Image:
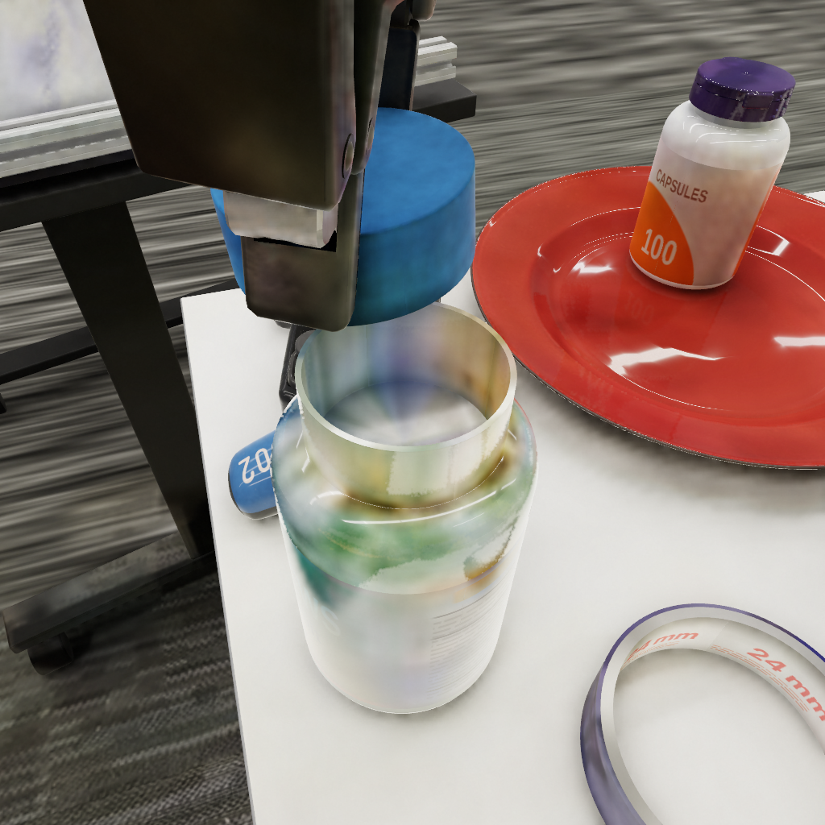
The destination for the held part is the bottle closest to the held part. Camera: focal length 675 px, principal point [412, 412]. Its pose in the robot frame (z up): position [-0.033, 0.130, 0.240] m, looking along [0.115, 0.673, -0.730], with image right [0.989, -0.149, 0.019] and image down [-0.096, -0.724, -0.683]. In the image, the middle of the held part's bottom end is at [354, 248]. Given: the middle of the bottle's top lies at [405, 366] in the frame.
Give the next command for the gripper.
Tilt the held part's back end 5° right, pivoting on its lower end. Shift the held part 12 mm right and 27 mm to the near side. Then guide it straight on.
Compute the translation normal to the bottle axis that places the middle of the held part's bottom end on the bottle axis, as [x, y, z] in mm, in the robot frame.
[8.9, -28.4, 0.0]
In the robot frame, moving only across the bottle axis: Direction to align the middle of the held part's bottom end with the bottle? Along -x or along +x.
+x
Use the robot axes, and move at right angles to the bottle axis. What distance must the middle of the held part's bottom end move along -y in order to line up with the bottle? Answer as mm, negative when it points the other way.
+28
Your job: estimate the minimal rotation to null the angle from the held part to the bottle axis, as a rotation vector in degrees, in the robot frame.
[0, 5, 0]
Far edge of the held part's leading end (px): [355, 187]
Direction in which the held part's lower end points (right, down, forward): [0.06, 0.67, 0.74]
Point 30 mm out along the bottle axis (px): [407, 258]
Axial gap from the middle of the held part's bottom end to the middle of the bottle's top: 15 mm
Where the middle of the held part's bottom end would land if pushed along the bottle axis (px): [357, 296]
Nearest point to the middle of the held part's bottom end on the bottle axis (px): [406, 318]
